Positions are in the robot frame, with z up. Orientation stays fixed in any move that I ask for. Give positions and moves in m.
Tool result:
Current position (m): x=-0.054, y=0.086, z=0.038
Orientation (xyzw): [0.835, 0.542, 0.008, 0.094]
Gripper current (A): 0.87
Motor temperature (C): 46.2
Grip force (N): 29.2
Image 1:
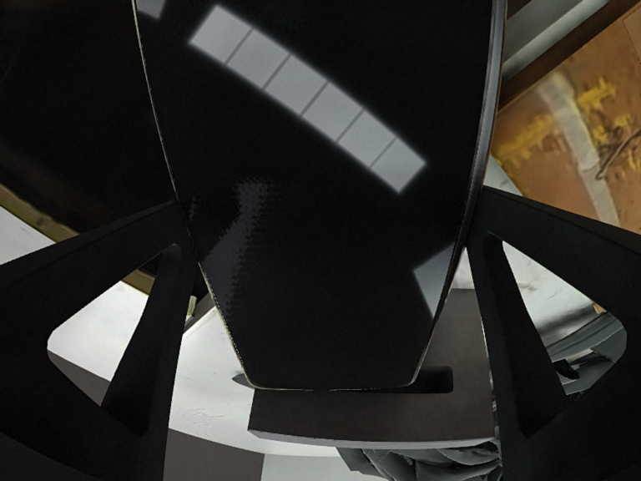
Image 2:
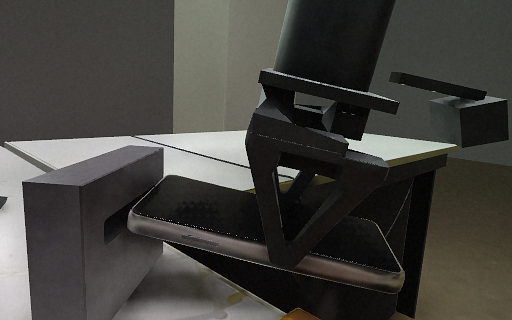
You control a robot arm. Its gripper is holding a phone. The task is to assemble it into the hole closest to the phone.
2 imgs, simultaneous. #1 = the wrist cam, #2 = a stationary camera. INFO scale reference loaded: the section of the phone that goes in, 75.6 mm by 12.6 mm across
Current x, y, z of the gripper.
x=-0.054, y=0.086, z=0.038
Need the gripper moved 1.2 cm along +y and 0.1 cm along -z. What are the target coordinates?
x=-0.054, y=0.098, z=0.037
